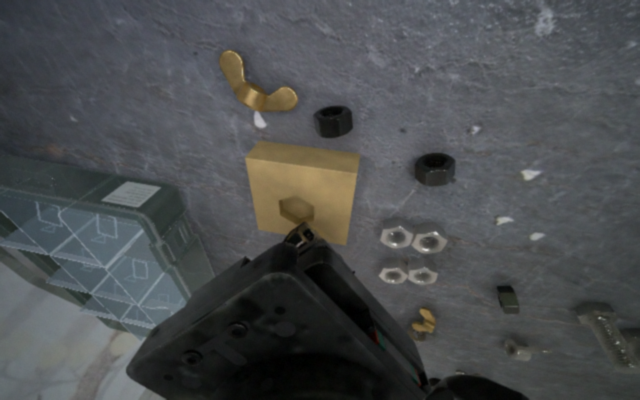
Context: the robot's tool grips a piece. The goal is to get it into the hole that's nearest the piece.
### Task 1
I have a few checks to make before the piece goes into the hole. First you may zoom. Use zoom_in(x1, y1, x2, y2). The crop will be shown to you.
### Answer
zoom_in(260, 180, 380, 300)
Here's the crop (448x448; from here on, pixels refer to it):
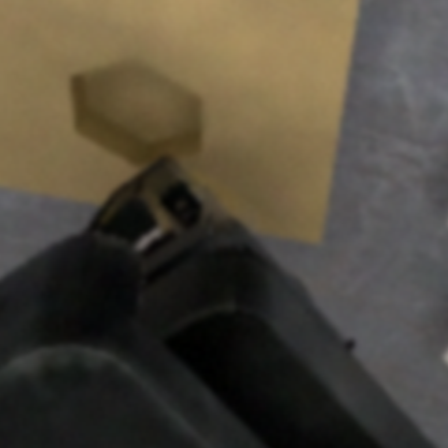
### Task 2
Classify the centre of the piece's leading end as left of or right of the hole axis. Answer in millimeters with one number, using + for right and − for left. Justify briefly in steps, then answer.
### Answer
Leading end at (194, 221), hole at (136, 115)
Gap along the axis ≈ 16.3 mm
Pushed straight in, it lands at (212, 161)
Its miss has a component of 86.4 px right
Scale that way ≈ 4.96 px/mm
Offset = 86.4 / 4.96 = 17.4 mm
So: 17.4
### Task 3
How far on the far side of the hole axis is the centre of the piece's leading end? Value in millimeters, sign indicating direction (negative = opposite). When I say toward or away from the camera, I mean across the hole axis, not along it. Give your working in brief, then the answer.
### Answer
Leading end at (194, 221), hole at (136, 115)
Gap along the axis ≈ 16.3 mm
Pushed straight in, it lands at (212, 161)
Its miss has a component of 18.8 px away from the camera
Scale that way ≈ 3.43 px/mm
Offset = 18.8 / 3.43 = 5.5 mm
So: 5.5
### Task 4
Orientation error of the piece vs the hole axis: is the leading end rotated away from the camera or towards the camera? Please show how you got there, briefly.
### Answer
Leading end at (194, 221)
10 mm back along its center line: (183, 257)
If it were straight, that would be at (182, 262)
The difference has a component of 4.7 px towards the camera
At about 3.35 px/mm, that's 4.7 / 3.35 = 1.4 mm
Its tail end leans asin(1.4 / 10) = 8° that way, so its leading end points away from the camera
So: Away
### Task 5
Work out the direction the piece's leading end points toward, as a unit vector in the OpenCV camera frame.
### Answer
[0.18, -0.53, 0.83]
